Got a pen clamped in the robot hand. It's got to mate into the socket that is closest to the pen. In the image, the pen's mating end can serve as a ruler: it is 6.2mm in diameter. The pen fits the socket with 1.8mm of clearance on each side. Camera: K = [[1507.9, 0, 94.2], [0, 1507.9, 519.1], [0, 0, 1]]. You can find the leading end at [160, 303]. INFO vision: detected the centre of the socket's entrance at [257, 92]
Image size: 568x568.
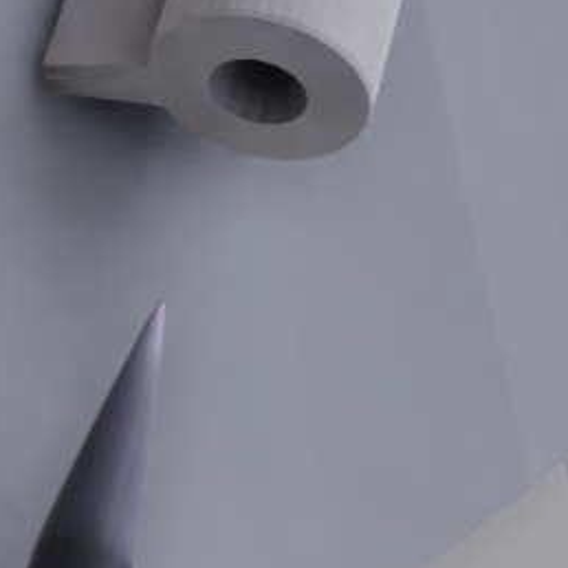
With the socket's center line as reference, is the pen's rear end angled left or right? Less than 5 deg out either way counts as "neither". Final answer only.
neither
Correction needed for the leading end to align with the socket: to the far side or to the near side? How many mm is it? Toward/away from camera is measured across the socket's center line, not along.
0.5 mm to the far side
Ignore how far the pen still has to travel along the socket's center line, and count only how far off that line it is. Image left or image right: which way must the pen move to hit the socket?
Image right
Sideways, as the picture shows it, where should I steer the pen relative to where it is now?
Further right
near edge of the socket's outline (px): [267, 62]
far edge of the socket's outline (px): [248, 121]
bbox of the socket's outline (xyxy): [208, 59, 307, 124]
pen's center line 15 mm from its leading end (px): [116, 449]
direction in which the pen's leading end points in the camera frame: [0.27, -0.91, 0.32]
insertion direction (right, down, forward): [0.27, -0.91, 0.32]
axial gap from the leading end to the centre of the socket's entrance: 25.0 mm
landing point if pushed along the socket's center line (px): [227, 80]
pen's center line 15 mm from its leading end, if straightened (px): [116, 450]
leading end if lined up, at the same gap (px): [192, 315]
